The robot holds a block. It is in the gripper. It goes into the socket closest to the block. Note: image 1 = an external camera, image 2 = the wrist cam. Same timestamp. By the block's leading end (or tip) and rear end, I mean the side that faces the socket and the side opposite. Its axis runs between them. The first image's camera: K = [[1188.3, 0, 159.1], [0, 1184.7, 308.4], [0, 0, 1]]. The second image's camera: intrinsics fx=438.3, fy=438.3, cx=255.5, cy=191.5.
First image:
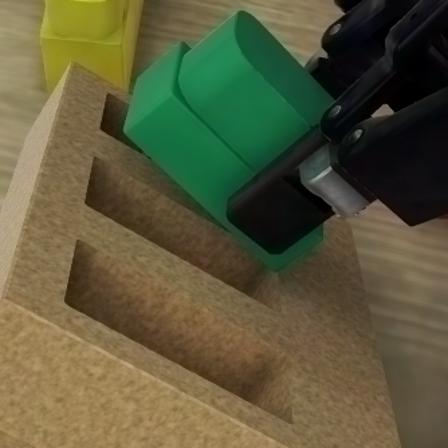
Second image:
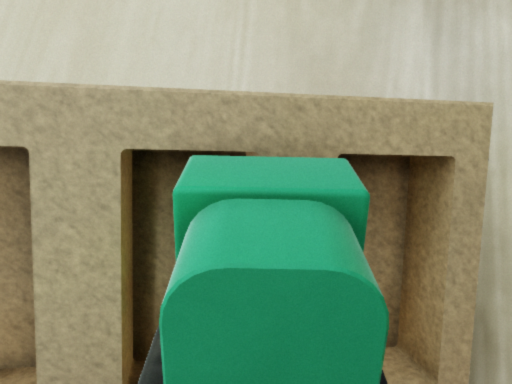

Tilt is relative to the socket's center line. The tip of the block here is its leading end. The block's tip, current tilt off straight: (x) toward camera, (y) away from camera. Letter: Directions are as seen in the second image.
x
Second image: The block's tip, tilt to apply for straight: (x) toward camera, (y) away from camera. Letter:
y
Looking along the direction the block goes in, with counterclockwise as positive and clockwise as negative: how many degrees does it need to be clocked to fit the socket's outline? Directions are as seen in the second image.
-2°
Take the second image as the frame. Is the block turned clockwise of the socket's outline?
No.
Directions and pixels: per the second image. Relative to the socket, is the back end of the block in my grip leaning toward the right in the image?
No
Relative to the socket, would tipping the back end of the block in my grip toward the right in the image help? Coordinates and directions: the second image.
Yes
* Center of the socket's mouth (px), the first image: (186,233)
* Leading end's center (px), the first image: (206,175)
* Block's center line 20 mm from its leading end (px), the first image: (257,136)
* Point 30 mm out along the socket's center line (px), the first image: (245,151)
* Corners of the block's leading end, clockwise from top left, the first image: (136,76), (279,213), (275,275), (121,132)
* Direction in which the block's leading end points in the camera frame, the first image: [-0.71, 0.49, 0.51]
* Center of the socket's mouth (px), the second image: (190,281)
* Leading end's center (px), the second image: (264,292)
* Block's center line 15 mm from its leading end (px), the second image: (265,337)
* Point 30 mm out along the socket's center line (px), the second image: (193,336)
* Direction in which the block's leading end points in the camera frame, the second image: [0.01, -0.36, 0.93]
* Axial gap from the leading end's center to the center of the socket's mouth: 12.0 mm
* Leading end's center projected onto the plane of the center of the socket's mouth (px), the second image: (255,275)
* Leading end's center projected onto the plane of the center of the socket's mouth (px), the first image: (184,207)
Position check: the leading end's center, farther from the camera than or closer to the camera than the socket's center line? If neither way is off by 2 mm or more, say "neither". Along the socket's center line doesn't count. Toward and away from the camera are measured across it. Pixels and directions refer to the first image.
Farther
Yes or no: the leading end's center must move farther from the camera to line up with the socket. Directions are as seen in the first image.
No
